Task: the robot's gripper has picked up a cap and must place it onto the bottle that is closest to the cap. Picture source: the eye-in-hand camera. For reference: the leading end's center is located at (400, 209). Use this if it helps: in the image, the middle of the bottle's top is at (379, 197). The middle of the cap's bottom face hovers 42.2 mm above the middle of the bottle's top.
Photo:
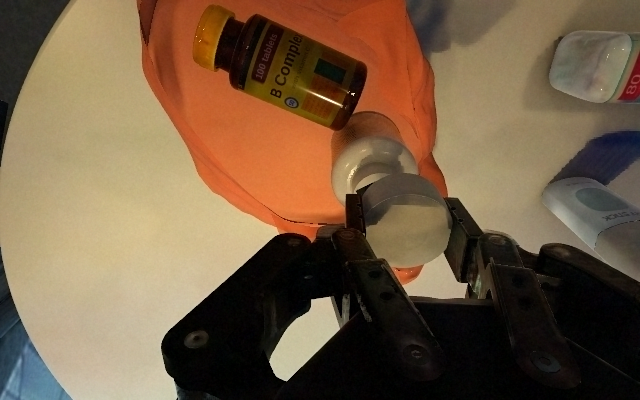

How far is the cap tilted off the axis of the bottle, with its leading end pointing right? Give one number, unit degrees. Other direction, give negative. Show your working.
Leading end at (400, 209)
10 mm back along its center line: (403, 221)
If it were straight, that would be at (404, 220)
The difference has a component of 1.6 px left
At about 2.3 px/mm, that's 1.6 / 2.3 = 0.7 mm
Its tail end leans asin(0.7 / 10) = 4° that way, so its leading end points right
Answer: 4
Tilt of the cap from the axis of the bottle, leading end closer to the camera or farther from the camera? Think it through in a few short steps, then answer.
If it were straight, the cap would be seen about 32° from end-on
It's seen about 35° from end-on
Its tail end leans 35 - 32 = 3° farther from the camera, so its leading end points closer to the camera
Answer: closer
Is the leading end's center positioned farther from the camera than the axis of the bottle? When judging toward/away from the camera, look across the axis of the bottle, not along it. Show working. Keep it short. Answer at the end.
Leading end at (400, 209), bottle at (379, 197)
Gap along the axis ≈ 42.2 mm
Pushed straight on, it lands at (387, 172)
Its miss has a component of 21.4 px closer to the camera
Scale that way ≈ 1.53 px/mm
Offset = 21.4 / 1.53 = 14.0 mm
Answer: no
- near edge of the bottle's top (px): (371, 174)
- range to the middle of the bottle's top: 21.6 cm
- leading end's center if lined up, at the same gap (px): (390, 237)
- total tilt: 5°
